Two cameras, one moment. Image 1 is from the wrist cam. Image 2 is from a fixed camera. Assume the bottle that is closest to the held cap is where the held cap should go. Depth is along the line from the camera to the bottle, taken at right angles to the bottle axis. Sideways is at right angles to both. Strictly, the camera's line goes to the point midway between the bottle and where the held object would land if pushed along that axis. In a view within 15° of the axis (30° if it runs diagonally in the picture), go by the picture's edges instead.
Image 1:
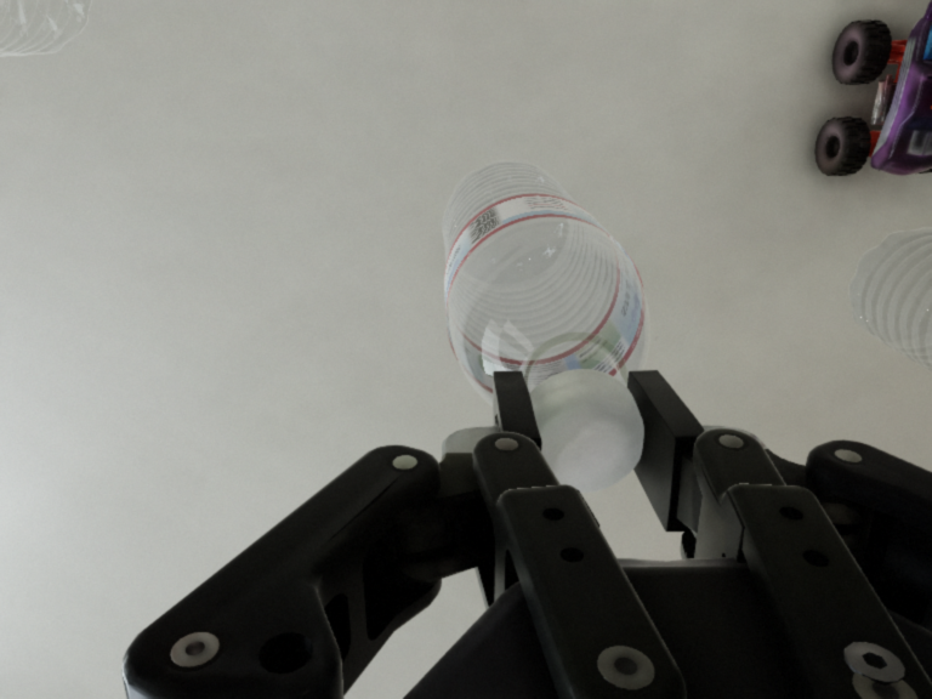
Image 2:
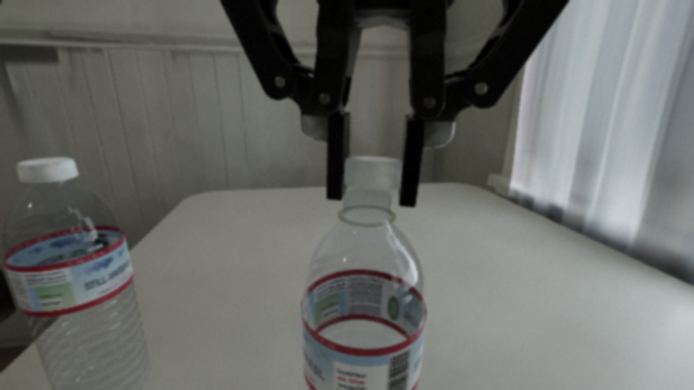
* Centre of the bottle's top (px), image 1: (582, 401)
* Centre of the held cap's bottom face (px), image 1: (577, 419)
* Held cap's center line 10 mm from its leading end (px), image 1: (584, 444)
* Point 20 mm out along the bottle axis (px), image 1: (601, 442)
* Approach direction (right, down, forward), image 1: [-0.05, -0.38, 0.92]
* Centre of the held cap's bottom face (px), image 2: (372, 183)
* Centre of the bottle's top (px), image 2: (367, 194)
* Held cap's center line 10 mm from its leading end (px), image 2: (373, 162)
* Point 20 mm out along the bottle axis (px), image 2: (368, 151)
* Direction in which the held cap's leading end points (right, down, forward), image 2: [-0.04, 0.97, 0.22]
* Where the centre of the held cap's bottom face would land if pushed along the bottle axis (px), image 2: (372, 192)
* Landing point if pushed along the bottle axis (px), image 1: (573, 411)
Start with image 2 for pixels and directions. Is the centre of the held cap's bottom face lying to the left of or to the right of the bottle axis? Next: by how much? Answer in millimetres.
2 mm right
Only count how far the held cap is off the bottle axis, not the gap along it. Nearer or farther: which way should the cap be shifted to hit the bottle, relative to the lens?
Nearer
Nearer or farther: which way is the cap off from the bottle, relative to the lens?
Farther
